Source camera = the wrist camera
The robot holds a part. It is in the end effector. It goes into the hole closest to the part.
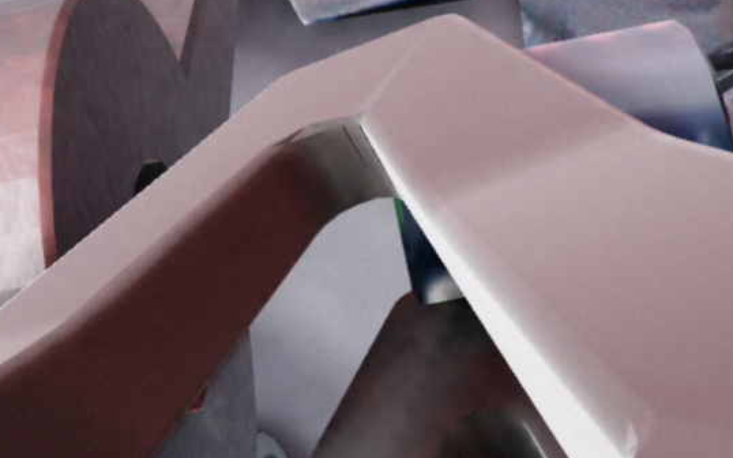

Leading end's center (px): (392, 192)
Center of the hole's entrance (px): (174, 283)
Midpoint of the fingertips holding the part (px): (436, 173)
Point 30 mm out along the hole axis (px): (561, 206)
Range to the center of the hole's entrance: 9.4 cm
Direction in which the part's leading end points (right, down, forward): [-0.98, 0.20, -0.03]
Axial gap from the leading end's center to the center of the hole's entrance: 18 mm
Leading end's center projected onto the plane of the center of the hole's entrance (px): (137, 243)
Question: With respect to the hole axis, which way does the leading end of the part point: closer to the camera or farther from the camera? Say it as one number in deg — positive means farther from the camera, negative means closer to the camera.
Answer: -5
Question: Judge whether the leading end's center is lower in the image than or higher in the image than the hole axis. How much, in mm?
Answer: Higher, 3 mm
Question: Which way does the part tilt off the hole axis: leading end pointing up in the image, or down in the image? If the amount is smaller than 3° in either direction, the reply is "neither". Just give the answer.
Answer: neither
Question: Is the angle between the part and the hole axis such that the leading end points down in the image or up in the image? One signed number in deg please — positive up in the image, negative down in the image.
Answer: 0
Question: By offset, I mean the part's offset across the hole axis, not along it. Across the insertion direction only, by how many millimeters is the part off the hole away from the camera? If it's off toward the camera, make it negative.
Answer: -8 mm
